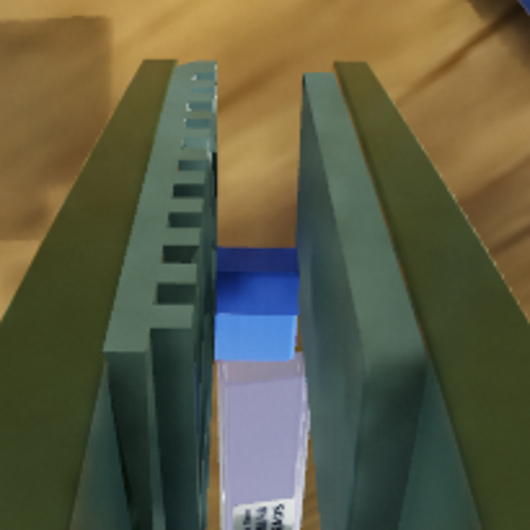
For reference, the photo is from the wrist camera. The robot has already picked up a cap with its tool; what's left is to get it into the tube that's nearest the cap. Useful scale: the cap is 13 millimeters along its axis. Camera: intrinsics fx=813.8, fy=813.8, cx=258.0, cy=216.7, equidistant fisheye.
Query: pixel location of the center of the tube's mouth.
[264, 368]

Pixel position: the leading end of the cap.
[251, 351]

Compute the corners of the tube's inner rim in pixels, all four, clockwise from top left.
[221, 362], [301, 353], [308, 374], [226, 384]

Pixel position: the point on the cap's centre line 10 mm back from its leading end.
[252, 280]

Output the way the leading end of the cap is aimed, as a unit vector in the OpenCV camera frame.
[-0.02, 0.83, 0.56]

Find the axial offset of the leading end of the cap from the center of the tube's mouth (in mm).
4.2

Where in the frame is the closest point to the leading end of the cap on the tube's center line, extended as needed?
[265, 341]

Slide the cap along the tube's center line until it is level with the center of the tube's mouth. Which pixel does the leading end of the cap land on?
[251, 378]

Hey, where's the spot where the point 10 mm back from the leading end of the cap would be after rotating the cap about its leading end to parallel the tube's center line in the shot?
[252, 277]

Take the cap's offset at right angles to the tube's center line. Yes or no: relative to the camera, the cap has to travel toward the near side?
No

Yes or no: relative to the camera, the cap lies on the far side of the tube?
No

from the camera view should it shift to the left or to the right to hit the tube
to the right

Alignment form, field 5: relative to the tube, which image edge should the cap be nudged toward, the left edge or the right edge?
Right edge

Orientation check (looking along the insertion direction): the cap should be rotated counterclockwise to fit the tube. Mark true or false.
True

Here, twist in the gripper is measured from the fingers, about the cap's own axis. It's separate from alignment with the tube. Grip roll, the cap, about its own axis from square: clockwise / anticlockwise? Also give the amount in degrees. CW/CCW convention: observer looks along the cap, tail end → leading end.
0 degrees

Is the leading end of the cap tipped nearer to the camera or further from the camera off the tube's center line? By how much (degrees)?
3 degrees further

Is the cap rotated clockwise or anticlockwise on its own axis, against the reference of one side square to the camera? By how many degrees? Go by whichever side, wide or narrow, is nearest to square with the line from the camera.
1 degree anticlockwise
